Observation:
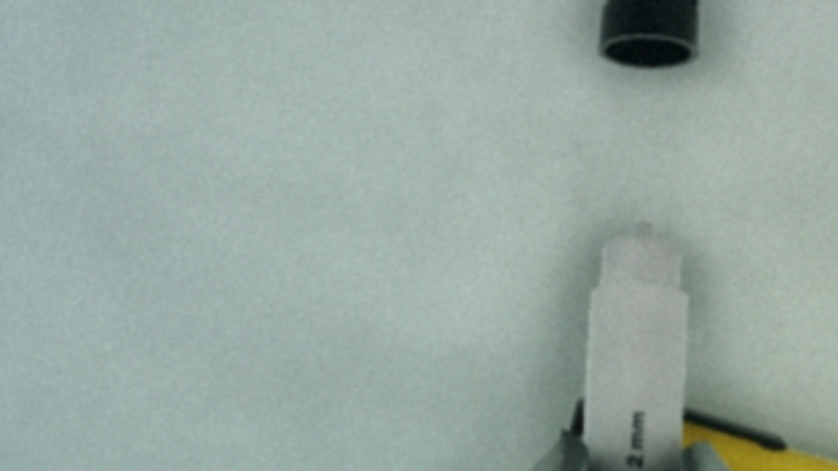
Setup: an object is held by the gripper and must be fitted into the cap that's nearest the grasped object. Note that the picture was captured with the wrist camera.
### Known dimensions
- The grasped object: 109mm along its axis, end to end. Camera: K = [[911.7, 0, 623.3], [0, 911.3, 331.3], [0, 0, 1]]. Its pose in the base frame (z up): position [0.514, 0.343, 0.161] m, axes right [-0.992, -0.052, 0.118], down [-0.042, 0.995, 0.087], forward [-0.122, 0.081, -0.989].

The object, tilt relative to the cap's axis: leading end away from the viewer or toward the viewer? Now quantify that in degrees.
13 degrees away
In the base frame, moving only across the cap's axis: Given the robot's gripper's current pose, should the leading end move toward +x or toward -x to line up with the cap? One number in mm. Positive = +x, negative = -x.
1.1
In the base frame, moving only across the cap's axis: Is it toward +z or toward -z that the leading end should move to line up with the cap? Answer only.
+z
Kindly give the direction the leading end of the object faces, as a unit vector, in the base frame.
[-0.04, -0.94, -0.33]
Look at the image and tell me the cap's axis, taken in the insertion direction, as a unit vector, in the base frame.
[0.00, -0.99, -0.11]
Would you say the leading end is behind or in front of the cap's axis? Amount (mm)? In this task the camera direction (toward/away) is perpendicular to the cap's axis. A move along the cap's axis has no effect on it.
4.6 mm behind
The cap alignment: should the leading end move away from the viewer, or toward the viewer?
toward
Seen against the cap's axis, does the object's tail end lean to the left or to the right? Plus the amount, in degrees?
0 degrees
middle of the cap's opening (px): (648, 52)
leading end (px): (644, 221)
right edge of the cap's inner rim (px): (691, 54)
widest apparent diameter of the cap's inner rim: 86 px
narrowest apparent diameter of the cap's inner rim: 29 px
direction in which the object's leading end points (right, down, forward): [0.05, -0.97, 0.25]
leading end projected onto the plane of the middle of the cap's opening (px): (650, 62)
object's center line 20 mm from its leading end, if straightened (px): (640, 341)
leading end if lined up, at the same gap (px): (641, 216)
